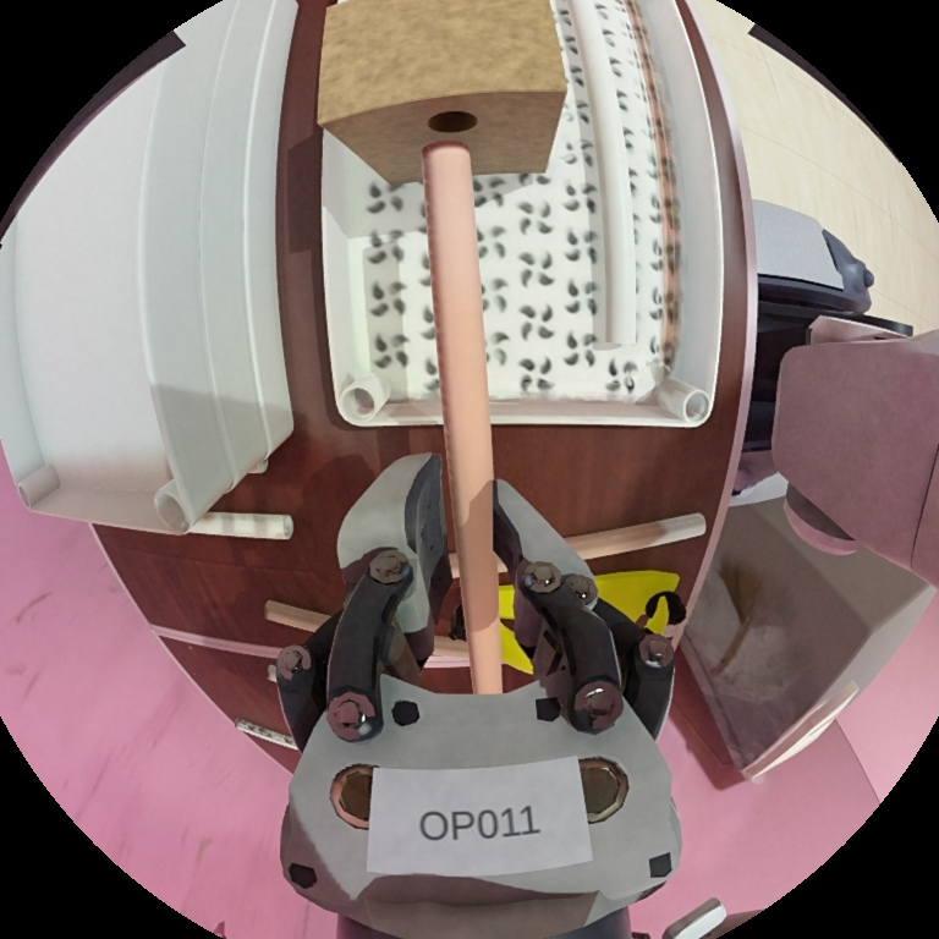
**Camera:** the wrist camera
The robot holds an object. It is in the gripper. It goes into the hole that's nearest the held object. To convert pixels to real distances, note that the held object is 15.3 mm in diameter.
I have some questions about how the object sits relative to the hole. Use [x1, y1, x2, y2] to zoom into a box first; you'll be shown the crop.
[310, 60, 550, 300]
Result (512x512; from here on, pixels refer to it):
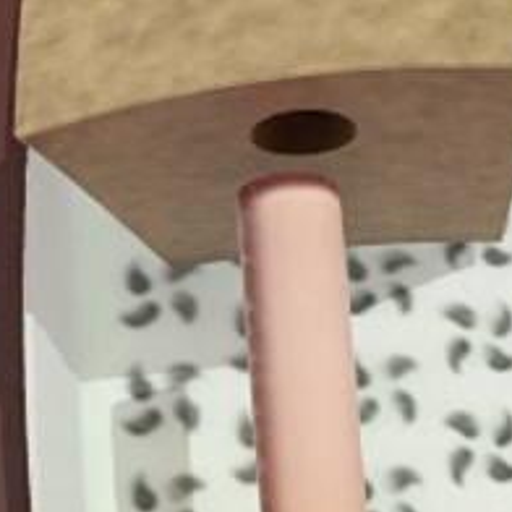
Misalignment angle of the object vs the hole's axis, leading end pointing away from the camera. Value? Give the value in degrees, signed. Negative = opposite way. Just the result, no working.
4
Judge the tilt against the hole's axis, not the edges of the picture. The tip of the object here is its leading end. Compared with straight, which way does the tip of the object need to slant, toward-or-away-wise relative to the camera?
Toward the camera
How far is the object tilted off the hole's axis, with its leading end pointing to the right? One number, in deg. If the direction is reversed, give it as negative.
-1
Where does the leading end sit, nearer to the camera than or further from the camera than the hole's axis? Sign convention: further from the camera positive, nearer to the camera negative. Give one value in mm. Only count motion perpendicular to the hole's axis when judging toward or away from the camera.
0.3
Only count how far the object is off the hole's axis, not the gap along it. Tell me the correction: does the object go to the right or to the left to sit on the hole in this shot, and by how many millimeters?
To the right, 2.9 millimeters
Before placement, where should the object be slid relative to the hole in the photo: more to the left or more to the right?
It should be slid more to the right.
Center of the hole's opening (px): (303, 133)
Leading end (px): (287, 194)
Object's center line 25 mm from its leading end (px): (298, 333)
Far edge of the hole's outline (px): (304, 155)
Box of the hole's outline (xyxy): [249, 109, 357, 155]
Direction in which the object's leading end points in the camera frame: [-0.07, -0.93, -0.36]
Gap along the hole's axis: 11.6 mm
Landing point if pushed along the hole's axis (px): (284, 135)
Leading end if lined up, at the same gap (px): (307, 192)
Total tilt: 4°
